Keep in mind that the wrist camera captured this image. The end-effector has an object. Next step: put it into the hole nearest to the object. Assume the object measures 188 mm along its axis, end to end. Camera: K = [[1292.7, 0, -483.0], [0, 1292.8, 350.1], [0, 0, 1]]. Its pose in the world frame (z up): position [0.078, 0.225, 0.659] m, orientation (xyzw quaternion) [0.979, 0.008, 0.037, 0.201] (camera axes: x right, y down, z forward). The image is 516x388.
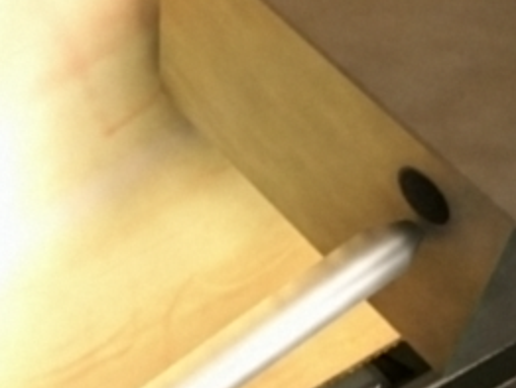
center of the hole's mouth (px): [424, 197]
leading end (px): [413, 230]
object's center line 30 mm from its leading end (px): [200, 378]
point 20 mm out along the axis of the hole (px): [258, 291]
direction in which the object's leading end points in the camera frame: [0.82, -0.58, -0.02]
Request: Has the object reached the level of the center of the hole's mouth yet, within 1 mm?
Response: yes
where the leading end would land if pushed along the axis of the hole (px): [415, 228]
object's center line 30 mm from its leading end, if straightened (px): [175, 363]
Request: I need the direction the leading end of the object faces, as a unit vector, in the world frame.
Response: [0.81, 0.56, -0.16]
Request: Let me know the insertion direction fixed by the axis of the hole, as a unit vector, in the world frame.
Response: [0.83, 0.56, 0.00]
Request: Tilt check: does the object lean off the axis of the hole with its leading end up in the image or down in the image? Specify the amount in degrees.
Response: up, 6 degrees
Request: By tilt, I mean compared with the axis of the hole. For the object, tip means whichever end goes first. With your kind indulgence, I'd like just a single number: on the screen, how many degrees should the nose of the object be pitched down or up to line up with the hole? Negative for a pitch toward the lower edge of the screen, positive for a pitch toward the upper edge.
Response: -6°
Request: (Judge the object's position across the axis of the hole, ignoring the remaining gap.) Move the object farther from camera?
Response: No
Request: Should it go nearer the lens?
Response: Yes
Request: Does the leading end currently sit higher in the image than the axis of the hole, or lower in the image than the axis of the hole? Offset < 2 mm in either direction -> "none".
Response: lower
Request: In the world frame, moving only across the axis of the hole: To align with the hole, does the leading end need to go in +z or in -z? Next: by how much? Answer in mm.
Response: +z, 3.7 mm
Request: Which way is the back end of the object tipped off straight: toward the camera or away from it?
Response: The back end is tipped toward the camera.
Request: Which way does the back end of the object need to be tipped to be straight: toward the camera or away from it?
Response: The back end needs to be tipped away from the camera.
